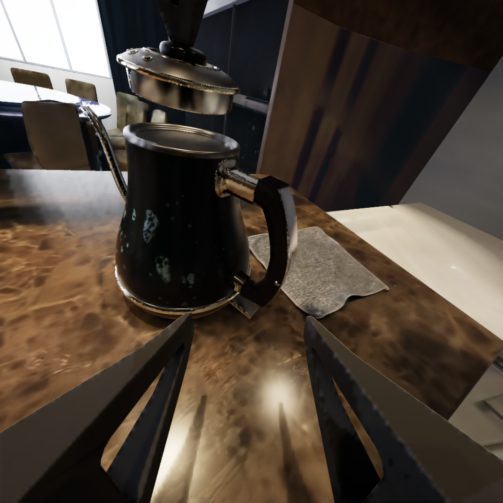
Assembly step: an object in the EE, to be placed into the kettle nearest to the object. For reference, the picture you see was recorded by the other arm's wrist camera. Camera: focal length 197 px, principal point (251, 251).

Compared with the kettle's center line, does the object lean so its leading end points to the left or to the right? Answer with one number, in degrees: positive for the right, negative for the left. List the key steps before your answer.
Leading end at (184, 99)
20 mm back along its center line: (184, 63)
If it were straight, that would be at (183, 62)
The difference has a component of 0.6 px to the right
At about 1.61 px/mm, that's 0.6 / 1.61 = 0.4 mm
Its top leans asin(0.4 / 20) = 1° that way, so its leading end points to the left
So: -1
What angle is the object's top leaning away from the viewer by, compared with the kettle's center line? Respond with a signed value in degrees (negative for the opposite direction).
-6
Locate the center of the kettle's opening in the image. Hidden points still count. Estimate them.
(186, 135)
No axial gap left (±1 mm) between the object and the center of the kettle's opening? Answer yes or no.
no
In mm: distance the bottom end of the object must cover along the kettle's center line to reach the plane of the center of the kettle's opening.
24.5 mm
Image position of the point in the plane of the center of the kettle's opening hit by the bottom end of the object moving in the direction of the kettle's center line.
(185, 136)
